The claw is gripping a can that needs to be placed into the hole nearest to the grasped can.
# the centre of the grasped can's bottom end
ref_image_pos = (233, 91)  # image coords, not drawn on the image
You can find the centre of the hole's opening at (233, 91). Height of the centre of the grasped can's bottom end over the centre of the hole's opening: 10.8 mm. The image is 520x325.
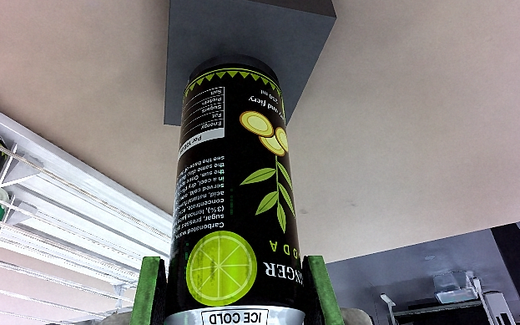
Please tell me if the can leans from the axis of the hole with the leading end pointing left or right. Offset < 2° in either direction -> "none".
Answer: none
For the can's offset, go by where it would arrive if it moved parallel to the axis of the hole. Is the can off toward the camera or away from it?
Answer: toward
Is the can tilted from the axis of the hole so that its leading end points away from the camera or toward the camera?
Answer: toward
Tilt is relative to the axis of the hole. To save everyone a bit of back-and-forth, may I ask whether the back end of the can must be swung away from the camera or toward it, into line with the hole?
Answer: Toward
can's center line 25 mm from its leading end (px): (233, 124)
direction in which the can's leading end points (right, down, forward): [-0.04, -0.84, 0.54]
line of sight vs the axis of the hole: 44°
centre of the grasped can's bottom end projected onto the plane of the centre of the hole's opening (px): (233, 78)
